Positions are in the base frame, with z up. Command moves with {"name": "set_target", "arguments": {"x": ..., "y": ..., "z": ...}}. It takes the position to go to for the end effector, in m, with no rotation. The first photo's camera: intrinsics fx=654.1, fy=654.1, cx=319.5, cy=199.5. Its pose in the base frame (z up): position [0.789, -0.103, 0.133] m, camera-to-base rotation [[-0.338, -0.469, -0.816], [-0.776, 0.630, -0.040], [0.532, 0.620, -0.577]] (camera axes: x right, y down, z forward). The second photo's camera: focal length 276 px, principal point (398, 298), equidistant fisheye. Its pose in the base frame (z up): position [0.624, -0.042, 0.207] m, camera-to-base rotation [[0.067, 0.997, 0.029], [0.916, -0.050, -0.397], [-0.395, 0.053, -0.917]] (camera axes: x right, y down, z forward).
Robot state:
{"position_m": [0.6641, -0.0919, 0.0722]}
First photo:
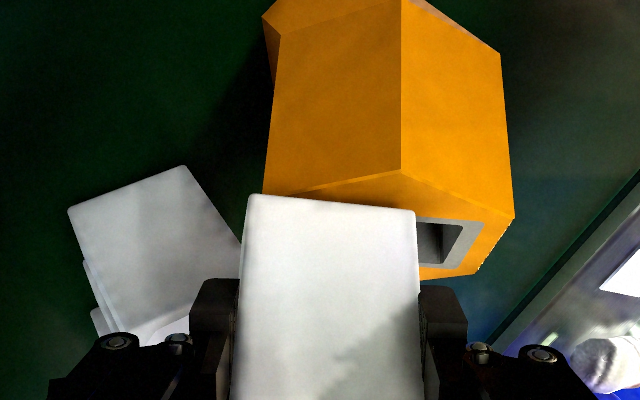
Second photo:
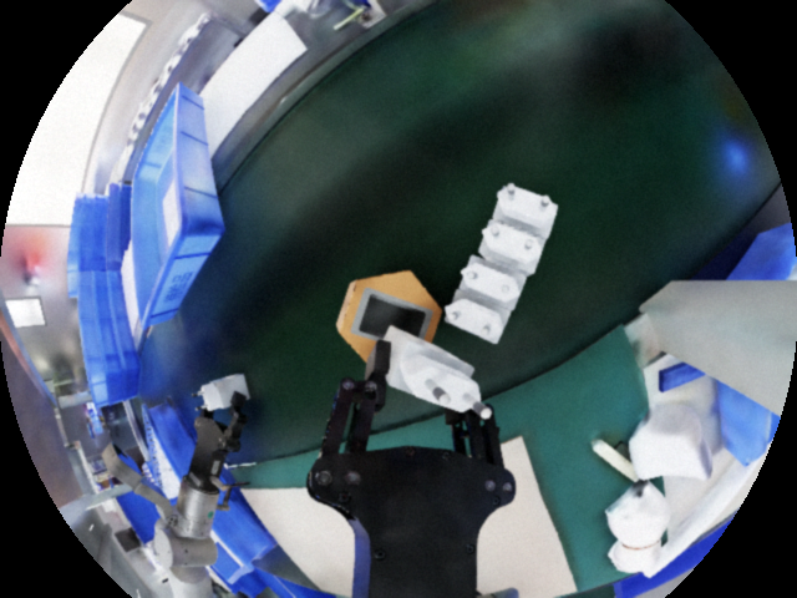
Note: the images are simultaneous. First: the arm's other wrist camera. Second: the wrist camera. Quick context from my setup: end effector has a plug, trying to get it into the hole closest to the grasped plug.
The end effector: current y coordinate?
-0.0919
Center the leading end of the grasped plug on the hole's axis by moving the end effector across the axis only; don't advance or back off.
{"name": "set_target", "arguments": {"x": 0.6439, "y": -0.0975, "z": 0.0766}}
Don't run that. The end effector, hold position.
{"name": "set_target", "arguments": {"x": 0.6641, "y": -0.0919, "z": 0.0722}}
